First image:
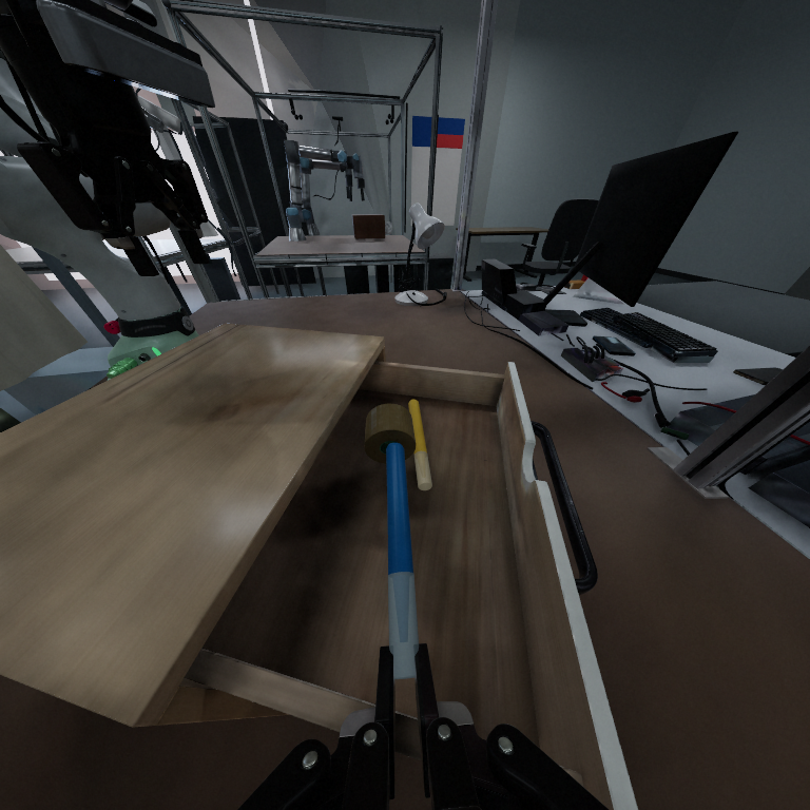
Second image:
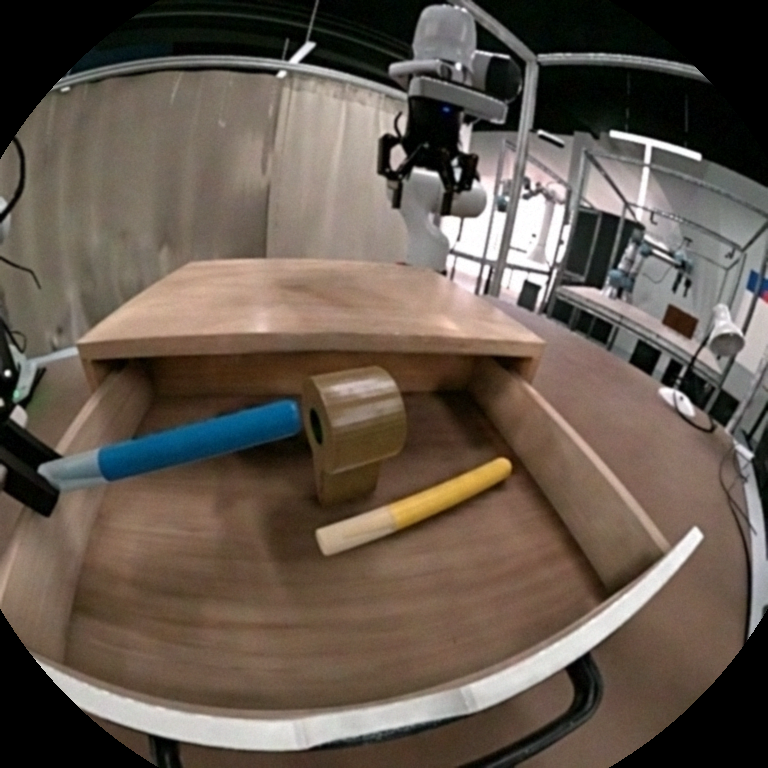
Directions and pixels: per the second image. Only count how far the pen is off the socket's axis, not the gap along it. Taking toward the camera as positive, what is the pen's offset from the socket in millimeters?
10.8 mm

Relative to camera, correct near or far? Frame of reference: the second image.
Far

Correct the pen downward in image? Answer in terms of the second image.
Yes

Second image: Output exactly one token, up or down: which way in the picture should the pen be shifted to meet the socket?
down

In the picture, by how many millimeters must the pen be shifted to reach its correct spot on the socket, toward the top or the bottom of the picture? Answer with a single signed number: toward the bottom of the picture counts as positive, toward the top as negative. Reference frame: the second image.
+6.8 mm

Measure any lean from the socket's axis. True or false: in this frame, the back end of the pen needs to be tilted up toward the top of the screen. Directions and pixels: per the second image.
True

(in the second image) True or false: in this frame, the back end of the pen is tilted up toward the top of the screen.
False

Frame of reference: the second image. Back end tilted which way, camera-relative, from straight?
Away from the camera.

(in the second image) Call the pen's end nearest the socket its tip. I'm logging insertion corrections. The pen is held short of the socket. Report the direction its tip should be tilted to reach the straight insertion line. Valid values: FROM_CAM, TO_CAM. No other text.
FROM_CAM

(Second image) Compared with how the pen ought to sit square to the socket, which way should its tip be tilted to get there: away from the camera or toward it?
Away from the camera
